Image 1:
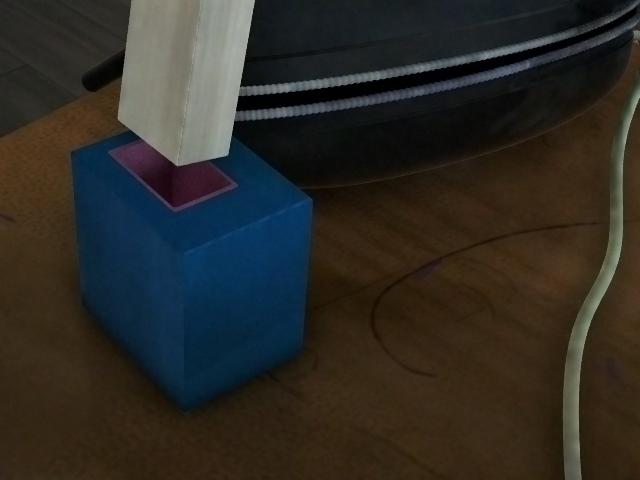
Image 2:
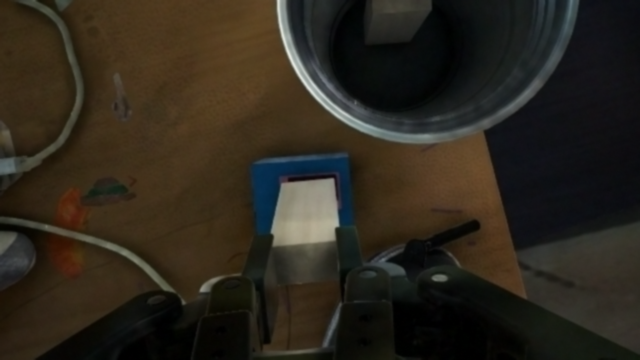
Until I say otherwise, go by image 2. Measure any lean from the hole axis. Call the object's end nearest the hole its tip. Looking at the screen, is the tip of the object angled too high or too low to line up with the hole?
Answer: Too high

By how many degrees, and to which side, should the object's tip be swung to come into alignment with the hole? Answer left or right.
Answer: 2 degrees, right

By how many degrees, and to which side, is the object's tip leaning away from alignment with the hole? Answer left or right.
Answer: 2 degrees, left

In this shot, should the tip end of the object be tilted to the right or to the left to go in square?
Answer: It should be tilted to the right.
